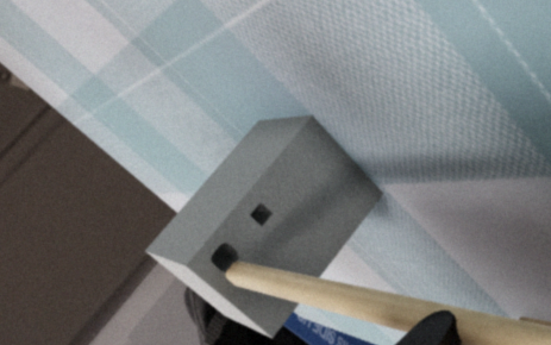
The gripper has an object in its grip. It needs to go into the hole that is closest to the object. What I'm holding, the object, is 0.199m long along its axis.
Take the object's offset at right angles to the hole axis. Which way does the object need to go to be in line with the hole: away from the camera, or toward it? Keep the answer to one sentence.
It needs to go toward the camera.
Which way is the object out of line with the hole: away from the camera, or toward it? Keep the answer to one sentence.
It is out of line away from the camera.
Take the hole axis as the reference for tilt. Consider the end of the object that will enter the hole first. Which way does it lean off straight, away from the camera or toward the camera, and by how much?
Away from the camera, 2°
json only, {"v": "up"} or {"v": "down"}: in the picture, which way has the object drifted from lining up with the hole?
{"v": "down"}
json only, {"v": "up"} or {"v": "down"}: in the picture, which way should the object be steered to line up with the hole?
{"v": "up"}
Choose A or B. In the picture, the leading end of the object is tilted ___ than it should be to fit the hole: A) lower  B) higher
A
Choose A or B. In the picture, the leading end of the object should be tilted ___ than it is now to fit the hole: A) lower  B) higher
B
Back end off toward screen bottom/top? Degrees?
Toward screen top, 2°
